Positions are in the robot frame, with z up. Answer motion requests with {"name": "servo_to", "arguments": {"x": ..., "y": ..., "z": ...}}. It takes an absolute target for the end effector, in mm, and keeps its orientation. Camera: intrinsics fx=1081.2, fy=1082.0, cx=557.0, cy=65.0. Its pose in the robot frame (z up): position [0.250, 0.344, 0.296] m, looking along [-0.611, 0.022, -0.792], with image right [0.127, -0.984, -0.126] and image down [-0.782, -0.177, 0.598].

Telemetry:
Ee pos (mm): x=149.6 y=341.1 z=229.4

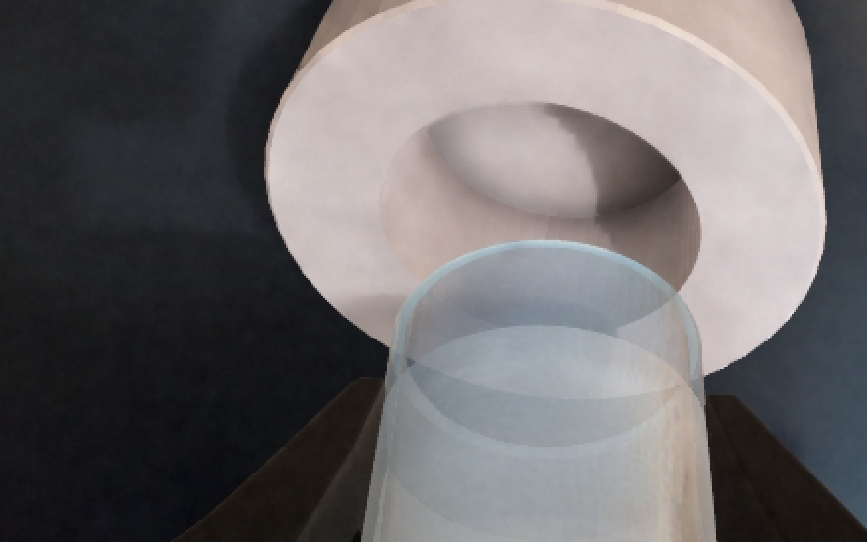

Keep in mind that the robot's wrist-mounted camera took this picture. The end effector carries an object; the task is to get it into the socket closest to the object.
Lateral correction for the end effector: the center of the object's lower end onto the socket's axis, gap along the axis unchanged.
{"name": "servo_to", "arguments": {"x": 156.8, "y": 344.7, "z": 229.4}}

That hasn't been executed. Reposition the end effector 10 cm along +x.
{"name": "servo_to", "arguments": {"x": 249.6, "y": 341.1, "z": 229.4}}
